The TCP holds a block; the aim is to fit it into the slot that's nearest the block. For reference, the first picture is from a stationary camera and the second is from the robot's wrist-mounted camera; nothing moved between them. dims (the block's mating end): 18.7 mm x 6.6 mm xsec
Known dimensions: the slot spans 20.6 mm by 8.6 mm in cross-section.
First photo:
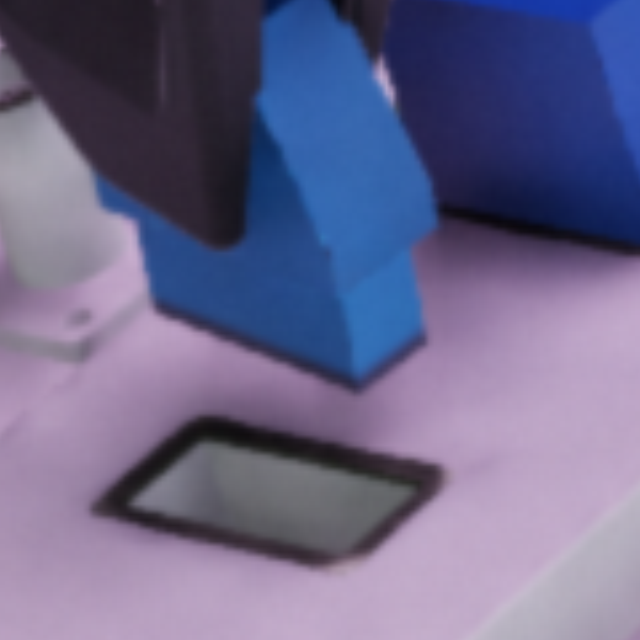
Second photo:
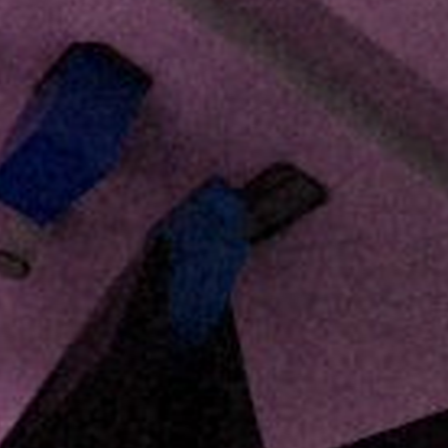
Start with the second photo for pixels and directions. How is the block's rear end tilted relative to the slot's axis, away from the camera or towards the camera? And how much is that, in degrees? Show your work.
If it were straight, the block would be seen about 55° from end-on
It's seen about 47° from end-on
Its rear end leans 55 - 47 = 8° towards the camera, so its leading end points away from the camera
So: 8 degrees towards
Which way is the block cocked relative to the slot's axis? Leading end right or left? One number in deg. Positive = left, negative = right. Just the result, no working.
1
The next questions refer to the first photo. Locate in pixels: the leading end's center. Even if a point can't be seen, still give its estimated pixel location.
(289, 327)
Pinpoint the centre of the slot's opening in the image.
(269, 492)
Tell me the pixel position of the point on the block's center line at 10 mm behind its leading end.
(264, 200)
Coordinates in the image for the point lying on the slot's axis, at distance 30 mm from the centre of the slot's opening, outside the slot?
(128, 102)
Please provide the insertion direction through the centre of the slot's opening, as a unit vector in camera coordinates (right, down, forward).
[0.32, 0.82, 0.47]
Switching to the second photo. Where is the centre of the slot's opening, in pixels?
(266, 205)
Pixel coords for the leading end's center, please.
(196, 212)
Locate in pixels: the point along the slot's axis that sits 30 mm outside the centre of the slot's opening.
(229, 373)
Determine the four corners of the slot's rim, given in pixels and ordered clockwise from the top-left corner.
(212, 216), (284, 166), (324, 194), (250, 240)
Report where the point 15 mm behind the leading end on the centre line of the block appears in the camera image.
(176, 283)
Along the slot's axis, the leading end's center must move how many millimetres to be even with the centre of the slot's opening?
5.2 mm
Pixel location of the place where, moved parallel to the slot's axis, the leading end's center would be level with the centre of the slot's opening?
(203, 187)
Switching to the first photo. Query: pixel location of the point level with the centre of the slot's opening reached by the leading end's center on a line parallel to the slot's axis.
(313, 393)
